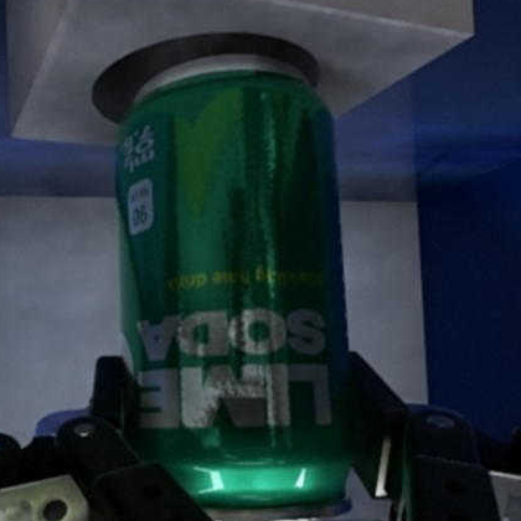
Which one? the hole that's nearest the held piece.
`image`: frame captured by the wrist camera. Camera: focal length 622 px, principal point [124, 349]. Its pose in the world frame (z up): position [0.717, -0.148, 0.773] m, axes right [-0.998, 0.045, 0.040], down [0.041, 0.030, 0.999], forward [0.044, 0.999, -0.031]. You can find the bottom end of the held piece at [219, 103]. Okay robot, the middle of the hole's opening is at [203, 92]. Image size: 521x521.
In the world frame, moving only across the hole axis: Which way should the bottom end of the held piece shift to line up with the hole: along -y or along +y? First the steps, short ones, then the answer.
Move right ≈ -4.2 mm, along [-0.99, -0.11, 0.00]
Move to the far side ≈ -3.4 mm, along [-0.11, 0.99, 0.00]
y: -4.2 × -0.11 + -3.4 × 0.99 = -2.9 mm
So: -y
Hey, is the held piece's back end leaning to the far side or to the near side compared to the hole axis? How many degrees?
5° to the near side
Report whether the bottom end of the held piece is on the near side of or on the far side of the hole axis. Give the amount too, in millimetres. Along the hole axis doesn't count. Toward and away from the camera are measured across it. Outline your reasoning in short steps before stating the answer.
Leading end at [219, 103], hole at [203, 92]
Gap along the axis ≈ 1.9 mm
Pushed straight in, it lands at [219, 96]
Its miss has a component of 5.5 px to the far side
Scale that way ≈ 1.61 px/mm
Offset = 5.5 / 1.61 = 3.4 mm
So: 3.4 mm to the far side
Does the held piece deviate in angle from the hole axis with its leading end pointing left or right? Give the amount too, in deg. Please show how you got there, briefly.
Leading end at [219, 103]
50 mm back along its center line: [227, 286]
If it were straight, that would be at [227, 288]
The difference has a component of 0.3 px left
At about 3.85 px/mm, that's 0.3 / 3.85 = 0.1 mm
Its back end leans asin(0.1 / 50) = 0° that way
So: 0°
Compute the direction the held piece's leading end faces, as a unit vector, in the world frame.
[-0.01, 0.08, -1.00]
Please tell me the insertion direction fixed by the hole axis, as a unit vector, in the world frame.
[0.00, 0.00, -1.00]
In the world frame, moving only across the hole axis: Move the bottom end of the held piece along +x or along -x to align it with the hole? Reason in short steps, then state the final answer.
Move right ≈ -4.2 mm, along [-0.99, -0.11, 0.00]
Move to the far side ≈ -3.4 mm, along [-0.11, 0.99, 0.00]
x: -4.2 × -0.99 + -3.4 × -0.11 = 4.5 mm
So: +x
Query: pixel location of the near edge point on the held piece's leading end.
[218, 53]
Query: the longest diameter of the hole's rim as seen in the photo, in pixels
230
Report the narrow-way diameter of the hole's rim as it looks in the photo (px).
100
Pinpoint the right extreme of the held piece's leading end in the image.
[310, 94]
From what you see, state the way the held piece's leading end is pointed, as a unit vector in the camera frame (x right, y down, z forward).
[-0.03, -0.99, 0.11]
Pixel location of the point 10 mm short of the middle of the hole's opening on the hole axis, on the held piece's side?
[204, 130]
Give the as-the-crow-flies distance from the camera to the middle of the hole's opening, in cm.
18.0 cm
